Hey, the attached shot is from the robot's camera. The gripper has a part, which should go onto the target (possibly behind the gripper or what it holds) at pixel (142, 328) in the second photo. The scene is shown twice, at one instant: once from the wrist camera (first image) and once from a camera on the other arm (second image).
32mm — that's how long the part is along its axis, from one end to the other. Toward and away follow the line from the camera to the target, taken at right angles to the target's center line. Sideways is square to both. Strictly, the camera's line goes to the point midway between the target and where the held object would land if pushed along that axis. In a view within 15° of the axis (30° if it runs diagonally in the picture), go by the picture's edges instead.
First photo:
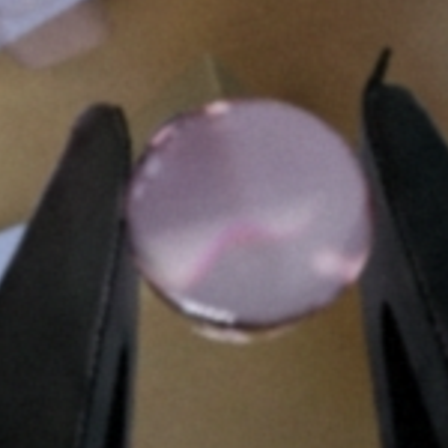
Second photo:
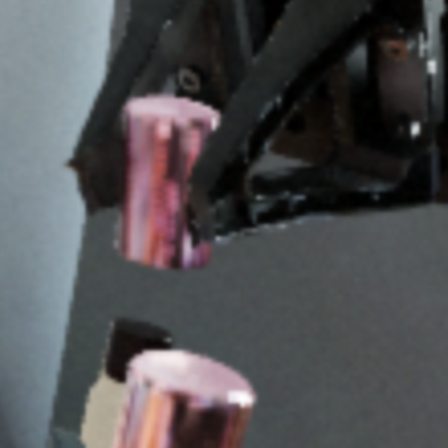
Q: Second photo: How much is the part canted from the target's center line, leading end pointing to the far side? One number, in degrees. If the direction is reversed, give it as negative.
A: 7
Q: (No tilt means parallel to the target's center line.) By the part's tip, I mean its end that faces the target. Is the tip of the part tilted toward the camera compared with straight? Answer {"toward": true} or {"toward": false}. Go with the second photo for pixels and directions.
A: {"toward": false}
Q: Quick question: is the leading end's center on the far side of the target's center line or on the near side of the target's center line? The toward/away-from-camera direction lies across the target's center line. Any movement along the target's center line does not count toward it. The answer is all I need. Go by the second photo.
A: Far side
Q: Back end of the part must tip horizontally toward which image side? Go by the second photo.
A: Right
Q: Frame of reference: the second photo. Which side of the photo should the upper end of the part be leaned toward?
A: The right.
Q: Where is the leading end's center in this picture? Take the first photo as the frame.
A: (243, 252)
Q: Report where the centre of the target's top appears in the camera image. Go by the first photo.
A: (198, 162)
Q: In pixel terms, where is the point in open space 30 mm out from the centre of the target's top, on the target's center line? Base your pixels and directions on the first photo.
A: (188, 151)
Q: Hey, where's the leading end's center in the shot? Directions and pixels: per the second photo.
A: (163, 254)
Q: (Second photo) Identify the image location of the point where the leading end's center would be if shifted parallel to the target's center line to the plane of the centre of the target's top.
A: (151, 317)
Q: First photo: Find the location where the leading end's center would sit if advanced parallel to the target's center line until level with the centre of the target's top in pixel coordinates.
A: (242, 246)
